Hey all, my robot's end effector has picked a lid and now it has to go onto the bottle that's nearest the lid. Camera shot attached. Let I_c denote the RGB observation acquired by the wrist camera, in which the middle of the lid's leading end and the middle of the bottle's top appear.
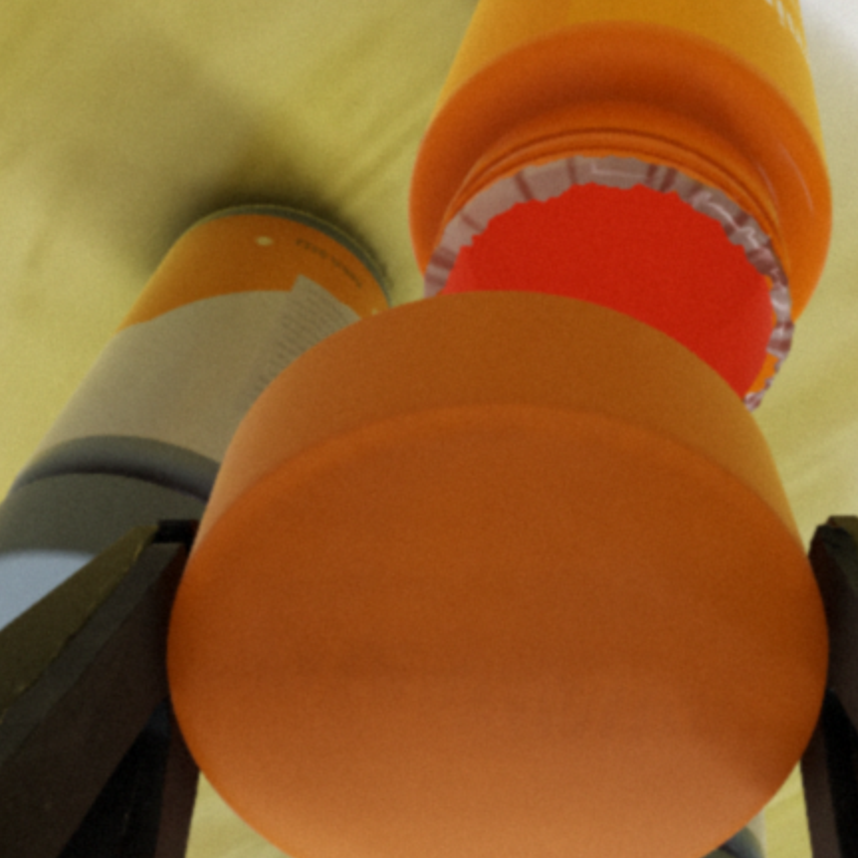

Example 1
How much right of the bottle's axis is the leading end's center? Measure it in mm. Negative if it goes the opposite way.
-6.9
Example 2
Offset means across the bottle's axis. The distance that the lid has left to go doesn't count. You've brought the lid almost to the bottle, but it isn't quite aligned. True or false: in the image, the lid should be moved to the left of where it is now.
False
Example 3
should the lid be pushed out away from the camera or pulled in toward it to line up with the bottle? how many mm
pulled in toward the camera, 2.3 mm
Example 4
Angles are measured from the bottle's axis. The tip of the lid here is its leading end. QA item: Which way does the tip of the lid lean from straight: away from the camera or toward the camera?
The tip leans 10° away from the camera.
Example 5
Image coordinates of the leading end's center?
x=499, y=545
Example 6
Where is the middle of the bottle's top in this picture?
x=604, y=326
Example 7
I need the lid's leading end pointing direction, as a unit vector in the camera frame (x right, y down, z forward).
[-0.02, -0.44, 0.90]
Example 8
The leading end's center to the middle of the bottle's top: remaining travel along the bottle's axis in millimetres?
32.0 mm
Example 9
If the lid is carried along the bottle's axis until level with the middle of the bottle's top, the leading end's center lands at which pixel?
x=539, y=333
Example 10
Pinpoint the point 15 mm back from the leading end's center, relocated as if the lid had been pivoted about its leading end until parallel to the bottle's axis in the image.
x=472, y=685
